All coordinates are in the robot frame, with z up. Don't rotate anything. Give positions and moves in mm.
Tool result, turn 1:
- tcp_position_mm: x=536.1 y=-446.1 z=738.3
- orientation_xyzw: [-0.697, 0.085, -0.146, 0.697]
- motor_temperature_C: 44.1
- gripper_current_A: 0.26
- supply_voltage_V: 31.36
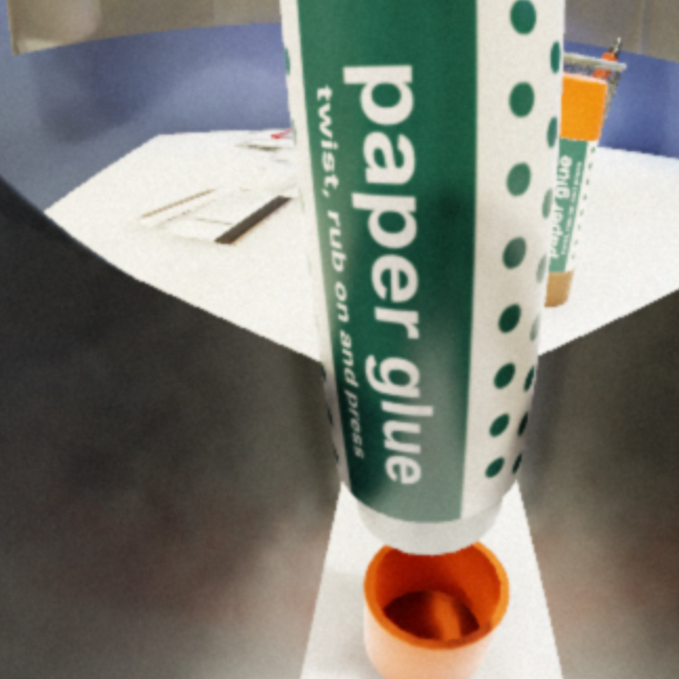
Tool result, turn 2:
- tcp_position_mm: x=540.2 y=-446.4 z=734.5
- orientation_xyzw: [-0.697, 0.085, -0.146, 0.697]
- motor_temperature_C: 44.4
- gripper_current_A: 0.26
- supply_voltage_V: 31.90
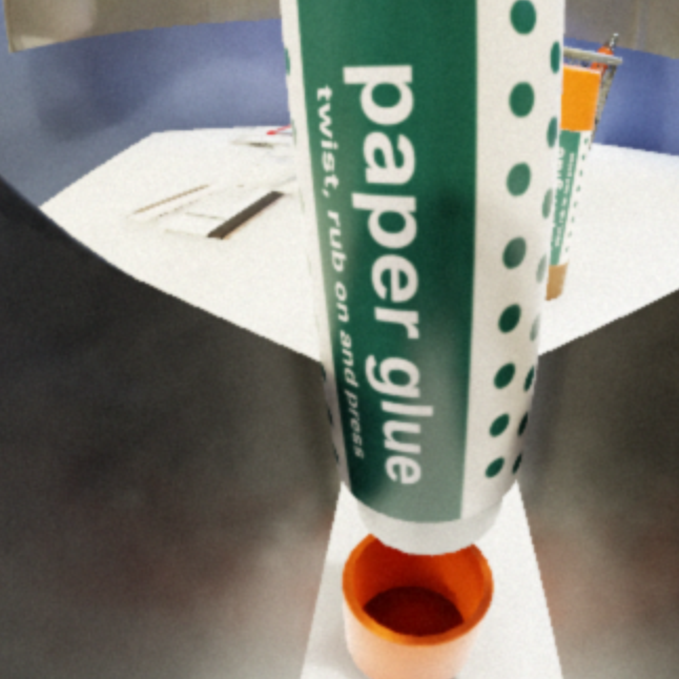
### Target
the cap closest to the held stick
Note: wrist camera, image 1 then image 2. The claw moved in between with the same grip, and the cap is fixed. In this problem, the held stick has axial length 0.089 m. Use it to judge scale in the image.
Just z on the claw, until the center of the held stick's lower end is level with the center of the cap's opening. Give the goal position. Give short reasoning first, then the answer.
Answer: Now at x=540.2 y=-446.4 z=734.5
Move by x=0.0 y=0.0 z=-22.1
x: 540.2 + 0.0 = 540.2
y: -446.4 + 0.0 = -446.4
z: 734.5 - 22.1 = 712.4
Answer: x=540.2 y=-446.4 z=712.4
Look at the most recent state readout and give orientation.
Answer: [-0.697, 0.085, -0.146, 0.697]
